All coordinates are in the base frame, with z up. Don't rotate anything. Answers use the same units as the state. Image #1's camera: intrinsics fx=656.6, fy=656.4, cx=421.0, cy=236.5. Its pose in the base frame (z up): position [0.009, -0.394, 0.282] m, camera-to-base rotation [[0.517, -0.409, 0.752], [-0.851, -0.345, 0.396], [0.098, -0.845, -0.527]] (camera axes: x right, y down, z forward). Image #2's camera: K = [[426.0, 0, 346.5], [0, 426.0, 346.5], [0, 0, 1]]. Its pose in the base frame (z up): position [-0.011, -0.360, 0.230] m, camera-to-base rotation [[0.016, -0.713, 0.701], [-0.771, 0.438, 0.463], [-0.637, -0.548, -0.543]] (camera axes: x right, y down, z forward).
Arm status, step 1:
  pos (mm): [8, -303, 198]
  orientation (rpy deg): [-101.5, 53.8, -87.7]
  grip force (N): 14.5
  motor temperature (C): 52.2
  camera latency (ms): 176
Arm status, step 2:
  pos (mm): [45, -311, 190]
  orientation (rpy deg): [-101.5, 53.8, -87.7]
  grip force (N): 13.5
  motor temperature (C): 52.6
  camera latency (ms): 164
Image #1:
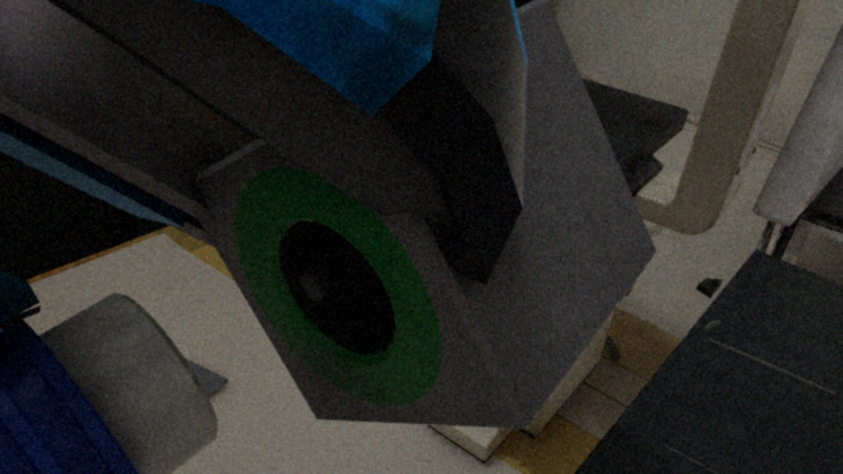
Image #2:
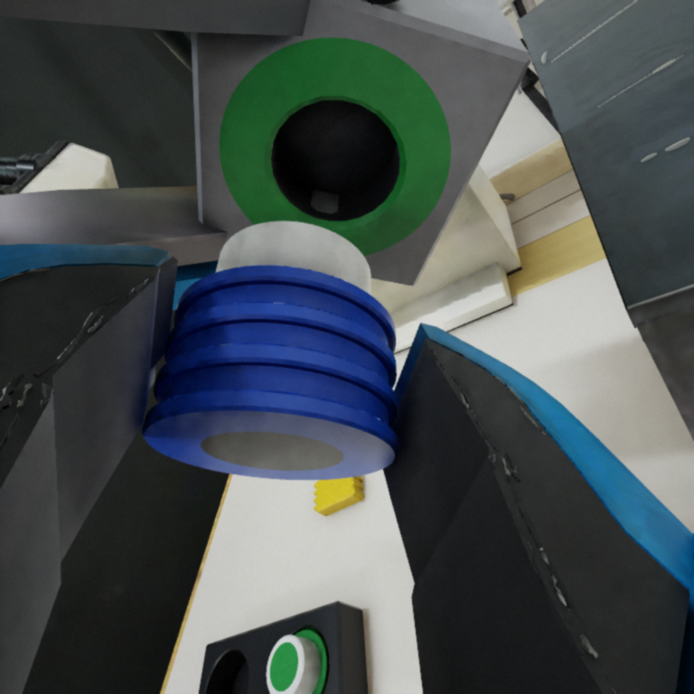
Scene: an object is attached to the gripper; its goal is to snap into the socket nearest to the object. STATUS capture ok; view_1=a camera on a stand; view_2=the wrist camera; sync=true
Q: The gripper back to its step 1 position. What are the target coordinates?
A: [8, -303, 198]
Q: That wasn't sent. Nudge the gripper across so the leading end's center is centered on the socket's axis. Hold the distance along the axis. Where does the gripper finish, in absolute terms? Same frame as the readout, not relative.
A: [45, -319, 188]
